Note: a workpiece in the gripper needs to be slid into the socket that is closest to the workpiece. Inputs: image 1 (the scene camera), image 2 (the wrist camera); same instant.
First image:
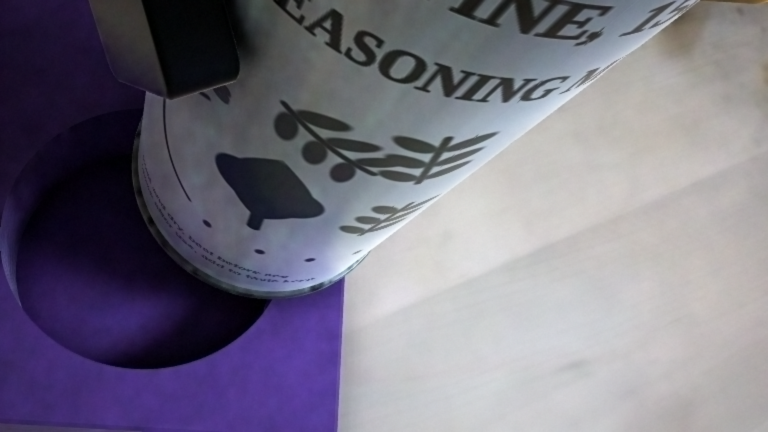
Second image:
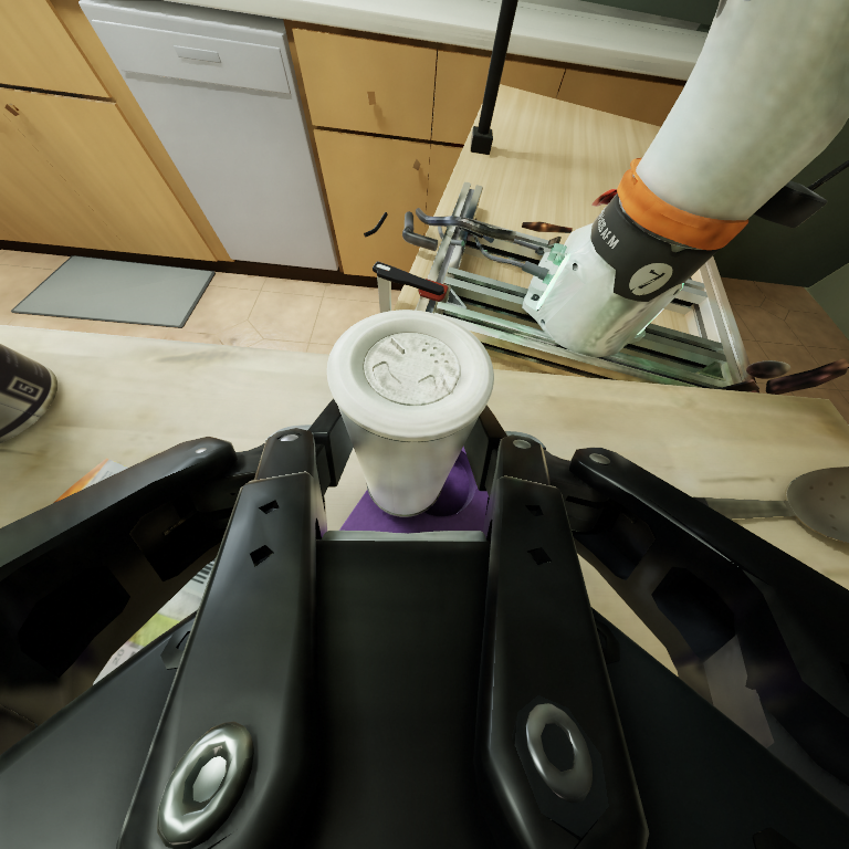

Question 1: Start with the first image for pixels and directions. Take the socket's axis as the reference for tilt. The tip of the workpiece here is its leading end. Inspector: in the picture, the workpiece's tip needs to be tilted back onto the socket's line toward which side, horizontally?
Right
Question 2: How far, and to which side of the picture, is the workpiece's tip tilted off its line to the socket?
3° to the left
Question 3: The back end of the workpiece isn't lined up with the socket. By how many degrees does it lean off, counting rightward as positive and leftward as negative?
+3°
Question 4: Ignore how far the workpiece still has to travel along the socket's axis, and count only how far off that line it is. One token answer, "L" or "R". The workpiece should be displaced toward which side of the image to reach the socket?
L
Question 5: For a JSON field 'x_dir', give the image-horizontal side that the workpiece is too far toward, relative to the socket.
right
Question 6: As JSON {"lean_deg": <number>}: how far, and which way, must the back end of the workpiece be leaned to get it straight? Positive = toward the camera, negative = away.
{"lean_deg": -4}
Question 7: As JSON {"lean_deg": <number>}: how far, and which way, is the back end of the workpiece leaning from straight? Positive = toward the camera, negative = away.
{"lean_deg": 4}
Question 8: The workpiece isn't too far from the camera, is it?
Yes, it is.
